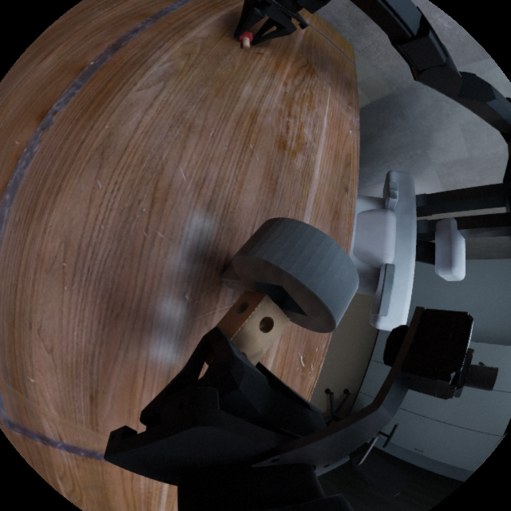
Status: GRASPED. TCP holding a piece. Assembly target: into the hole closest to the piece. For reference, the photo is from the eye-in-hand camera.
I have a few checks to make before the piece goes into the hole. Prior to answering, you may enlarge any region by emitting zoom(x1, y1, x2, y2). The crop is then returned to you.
zoom(200, 240, 320, 360)
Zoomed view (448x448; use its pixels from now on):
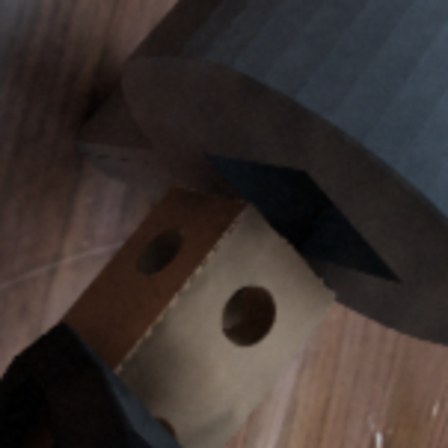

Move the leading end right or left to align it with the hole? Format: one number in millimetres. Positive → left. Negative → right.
-4.7

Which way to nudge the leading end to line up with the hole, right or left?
Right

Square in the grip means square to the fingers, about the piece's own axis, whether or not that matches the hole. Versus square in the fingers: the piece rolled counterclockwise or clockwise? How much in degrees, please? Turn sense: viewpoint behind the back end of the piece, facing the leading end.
1 deg clockwise

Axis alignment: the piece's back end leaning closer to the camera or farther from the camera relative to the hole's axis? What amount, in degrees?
1 deg closer

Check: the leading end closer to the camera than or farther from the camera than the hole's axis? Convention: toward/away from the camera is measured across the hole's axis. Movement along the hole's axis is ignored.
Farther
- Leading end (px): x=253, y=238
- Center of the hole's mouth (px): x=299, y=217
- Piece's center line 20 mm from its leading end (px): x=193, y=316
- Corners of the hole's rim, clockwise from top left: x=201, y=152, x=305, y=170, x=404, y=284, x=295, y=252
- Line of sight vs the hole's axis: 74 deg
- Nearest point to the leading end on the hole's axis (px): x=290, y=230
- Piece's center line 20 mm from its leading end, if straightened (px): x=193, y=316
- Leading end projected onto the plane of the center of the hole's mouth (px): x=262, y=227
